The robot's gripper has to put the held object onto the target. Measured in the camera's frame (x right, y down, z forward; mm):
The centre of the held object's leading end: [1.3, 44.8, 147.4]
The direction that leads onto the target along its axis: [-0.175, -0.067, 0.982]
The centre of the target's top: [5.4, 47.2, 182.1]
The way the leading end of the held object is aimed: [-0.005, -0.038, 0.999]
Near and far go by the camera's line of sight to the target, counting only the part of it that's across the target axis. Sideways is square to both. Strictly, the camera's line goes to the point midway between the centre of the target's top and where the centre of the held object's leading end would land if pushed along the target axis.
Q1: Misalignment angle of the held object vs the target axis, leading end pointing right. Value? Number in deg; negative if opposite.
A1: 8
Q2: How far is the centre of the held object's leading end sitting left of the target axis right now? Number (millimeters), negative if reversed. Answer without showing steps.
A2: 6.5
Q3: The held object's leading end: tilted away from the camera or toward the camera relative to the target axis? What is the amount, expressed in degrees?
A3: away, 6 degrees
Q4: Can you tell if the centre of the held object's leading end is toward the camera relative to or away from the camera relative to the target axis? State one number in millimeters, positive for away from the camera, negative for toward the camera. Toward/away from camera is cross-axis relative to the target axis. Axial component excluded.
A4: -9.0
